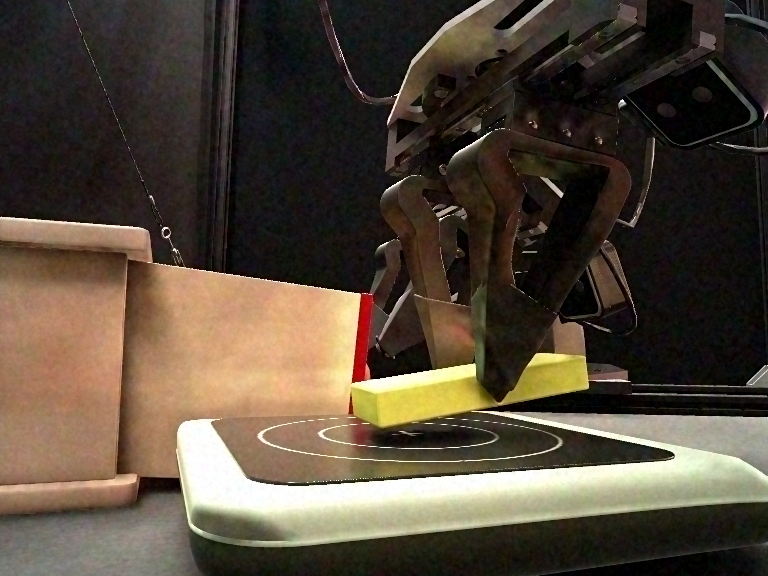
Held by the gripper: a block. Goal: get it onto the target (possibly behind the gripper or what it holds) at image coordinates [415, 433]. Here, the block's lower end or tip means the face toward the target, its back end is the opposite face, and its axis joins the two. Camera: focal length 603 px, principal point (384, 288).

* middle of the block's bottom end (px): (472, 403)
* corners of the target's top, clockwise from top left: (185, 417), (496, 408), (750, 456), (213, 494)
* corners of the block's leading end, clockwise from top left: (353, 417), (545, 382), (590, 388), (379, 429)
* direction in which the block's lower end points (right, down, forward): [0.11, 0.99, -0.02]
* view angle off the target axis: 82°
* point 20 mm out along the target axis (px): (415, 374)
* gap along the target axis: 10.7 mm
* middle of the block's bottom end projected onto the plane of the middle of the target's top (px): (473, 434)

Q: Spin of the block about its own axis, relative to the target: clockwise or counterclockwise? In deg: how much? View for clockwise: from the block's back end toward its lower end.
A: 0°

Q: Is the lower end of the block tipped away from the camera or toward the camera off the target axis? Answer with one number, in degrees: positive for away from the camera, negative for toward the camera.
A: 5

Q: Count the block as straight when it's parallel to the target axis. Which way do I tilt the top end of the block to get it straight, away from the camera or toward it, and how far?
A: Away from the camera, 5 degrees

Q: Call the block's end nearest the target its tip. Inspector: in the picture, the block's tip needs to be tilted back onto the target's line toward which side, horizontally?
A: Left

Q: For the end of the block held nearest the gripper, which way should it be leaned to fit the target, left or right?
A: right
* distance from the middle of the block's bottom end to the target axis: 19.8 mm
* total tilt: 8°
